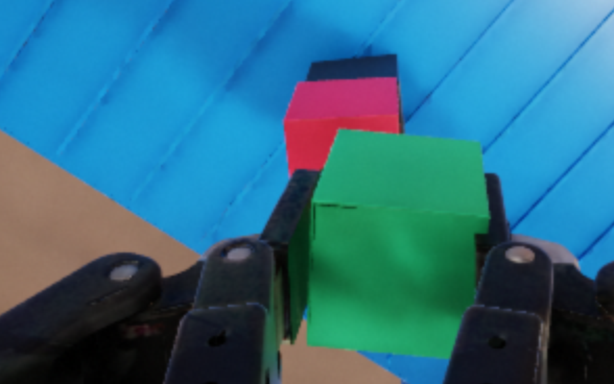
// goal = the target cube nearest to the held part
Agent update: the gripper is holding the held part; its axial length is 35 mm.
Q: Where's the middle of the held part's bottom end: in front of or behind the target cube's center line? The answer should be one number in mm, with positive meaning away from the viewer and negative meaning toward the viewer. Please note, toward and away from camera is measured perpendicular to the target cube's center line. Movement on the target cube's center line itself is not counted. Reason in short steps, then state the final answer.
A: Leading end at (404, 197), target cube at (345, 169)
Gap along the axis ≈ 37.5 mm
Pushed straight on, it lands at (400, 136)
Its miss has a component of 34.6 px toward the viewer
Scale that way ≈ 2.93 px/mm
Offset = 34.6 / 2.93 = 11.8 mm
Answer: -11.8
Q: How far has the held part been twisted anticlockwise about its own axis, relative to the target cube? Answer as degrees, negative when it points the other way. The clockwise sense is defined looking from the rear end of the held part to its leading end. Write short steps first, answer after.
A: Across its leading end, its midline runs from (335, 190) to (473, 203)
Matched to the target cube, that would run from (335, 198) to (473, 195)
So it's rolled about 7° clockwise
Answer: -7
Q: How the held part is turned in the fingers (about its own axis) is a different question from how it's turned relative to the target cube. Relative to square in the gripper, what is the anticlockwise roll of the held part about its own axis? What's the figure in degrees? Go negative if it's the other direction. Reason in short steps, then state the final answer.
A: Across its leading end, its midline runs from (335, 190) to (473, 203)
Square in the fingers, that would run from (335, 198) to (473, 196)
So it's rolled about 7° clockwise
Answer: -7
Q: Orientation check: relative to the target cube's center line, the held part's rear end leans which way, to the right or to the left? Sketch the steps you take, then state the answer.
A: Leading end at (404, 197)
30 mm back along its center line: (395, 269)
If it were straight, that would be at (408, 268)
The difference has a component of 12.5 px to the left
At about 4.74 px/mm, that's 12.5 / 4.74 = 2.6 mm
Its rear end leans asin(2.6 / 30) = 5° that way, so its leading end points to the right
Answer: left
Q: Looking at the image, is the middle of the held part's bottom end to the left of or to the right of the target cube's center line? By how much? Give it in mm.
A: right, 16.8 mm
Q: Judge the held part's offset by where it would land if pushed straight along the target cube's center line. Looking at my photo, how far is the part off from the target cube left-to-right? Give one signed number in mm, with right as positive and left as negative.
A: +16.8 mm
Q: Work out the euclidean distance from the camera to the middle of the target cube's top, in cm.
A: 20.9 cm
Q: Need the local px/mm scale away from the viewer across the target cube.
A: 2.9
